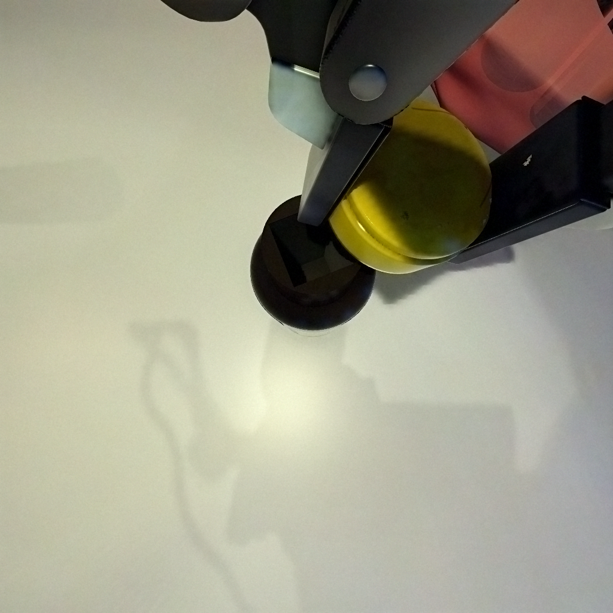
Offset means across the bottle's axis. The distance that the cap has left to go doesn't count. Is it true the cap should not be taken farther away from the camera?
Yes
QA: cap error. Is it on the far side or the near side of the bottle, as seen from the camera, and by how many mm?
Far side, 15.6 mm
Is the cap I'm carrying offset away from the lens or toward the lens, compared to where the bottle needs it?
It's offset away from the lens.
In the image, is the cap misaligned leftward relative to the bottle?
No
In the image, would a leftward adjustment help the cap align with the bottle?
Yes
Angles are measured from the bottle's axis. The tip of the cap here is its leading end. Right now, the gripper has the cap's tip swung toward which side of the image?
Left
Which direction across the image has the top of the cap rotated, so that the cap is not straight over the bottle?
Right
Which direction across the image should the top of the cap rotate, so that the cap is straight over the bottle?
Left
